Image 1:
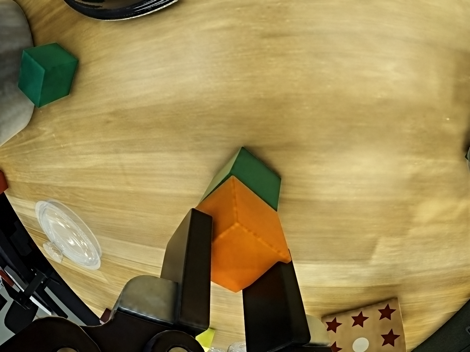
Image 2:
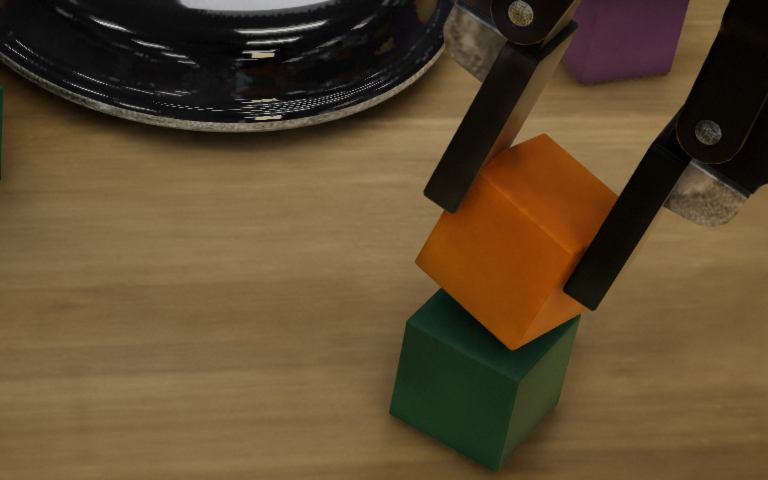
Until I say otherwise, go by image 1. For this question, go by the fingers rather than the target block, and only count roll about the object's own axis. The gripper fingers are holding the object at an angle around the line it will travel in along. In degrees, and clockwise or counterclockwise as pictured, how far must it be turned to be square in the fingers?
13 degrees, counterclockwise

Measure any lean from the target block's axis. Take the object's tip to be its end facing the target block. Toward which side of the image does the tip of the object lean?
Left

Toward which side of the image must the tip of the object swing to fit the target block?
Right

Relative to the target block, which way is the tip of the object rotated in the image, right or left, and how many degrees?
Left, 16 degrees

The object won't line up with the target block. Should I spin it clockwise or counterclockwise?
Spin it 8° counterclockwise.

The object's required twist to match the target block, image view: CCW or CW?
CCW

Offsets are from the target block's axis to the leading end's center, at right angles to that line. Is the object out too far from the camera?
No

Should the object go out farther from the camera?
Yes

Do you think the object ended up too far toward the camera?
Yes

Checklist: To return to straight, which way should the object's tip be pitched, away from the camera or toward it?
The tip should be pitched 5° toward the camera.

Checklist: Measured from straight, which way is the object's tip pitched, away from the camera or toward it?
The tip is pitched 5° away from the camera.

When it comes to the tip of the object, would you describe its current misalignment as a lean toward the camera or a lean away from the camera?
Away
